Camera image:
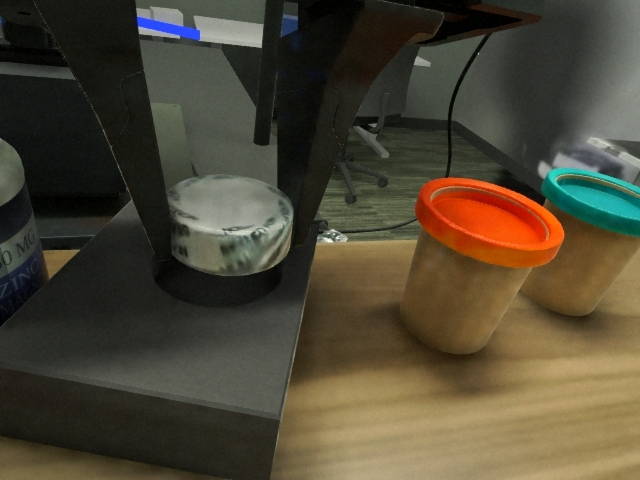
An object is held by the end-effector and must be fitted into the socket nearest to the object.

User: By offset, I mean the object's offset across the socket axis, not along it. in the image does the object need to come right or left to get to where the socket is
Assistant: left
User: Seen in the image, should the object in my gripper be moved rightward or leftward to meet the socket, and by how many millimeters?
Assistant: Leftward, 2.8 mm
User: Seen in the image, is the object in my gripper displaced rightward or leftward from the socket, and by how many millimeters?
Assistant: Rightward, 2.8 mm
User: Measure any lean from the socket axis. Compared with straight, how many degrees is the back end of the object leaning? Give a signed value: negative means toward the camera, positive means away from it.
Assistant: +2°
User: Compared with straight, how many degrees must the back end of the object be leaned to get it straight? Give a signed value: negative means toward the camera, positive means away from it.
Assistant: -2°
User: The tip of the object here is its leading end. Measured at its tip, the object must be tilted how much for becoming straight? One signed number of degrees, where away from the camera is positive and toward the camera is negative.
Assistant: +2°
